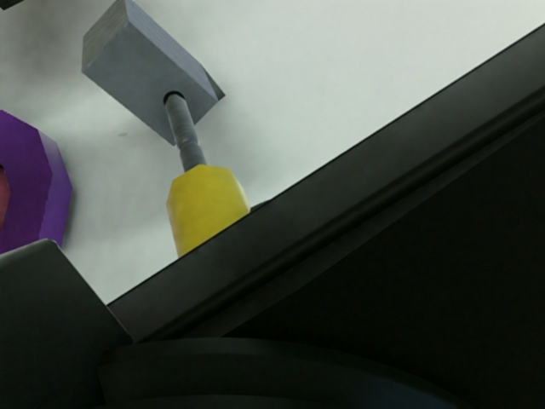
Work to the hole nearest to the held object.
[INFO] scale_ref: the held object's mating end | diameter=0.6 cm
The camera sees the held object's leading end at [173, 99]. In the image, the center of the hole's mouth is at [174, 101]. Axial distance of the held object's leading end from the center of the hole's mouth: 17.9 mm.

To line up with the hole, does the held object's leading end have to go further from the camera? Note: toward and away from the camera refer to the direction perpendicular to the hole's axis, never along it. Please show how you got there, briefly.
Leading end at [173, 99], hole at [174, 101]
Gap along the axis ≈ 17.9 mm
Pushed straight in, it lands at [167, 79]
Its miss has a component of 22.8 px nearer to the camera
Scale that way ≈ 3.02 px/mm
Offset = 22.8 / 3.02 = 7.5 mm
Answer: yes
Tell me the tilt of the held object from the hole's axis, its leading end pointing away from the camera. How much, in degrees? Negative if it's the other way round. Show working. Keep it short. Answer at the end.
Leading end at [173, 99]
50 mm back along its center line: [206, 201]
If it were straight, that would be at [197, 176]
The difference has a component of 27.4 px further from the camera
At about 3.84 px/mm, that's 27.4 / 3.84 = 7.1 mm
Its tail end leans asin(7.1 / 50) = 8° that way, so its leading end points nearer to the camera
Answer: -8
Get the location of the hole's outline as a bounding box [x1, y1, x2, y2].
[163, 90, 184, 111]
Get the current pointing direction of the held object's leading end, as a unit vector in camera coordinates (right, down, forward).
[-0.27, -0.60, 0.75]
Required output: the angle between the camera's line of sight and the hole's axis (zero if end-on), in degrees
21
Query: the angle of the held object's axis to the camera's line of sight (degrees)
29
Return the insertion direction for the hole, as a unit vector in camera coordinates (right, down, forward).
[-0.24, -0.49, 0.84]
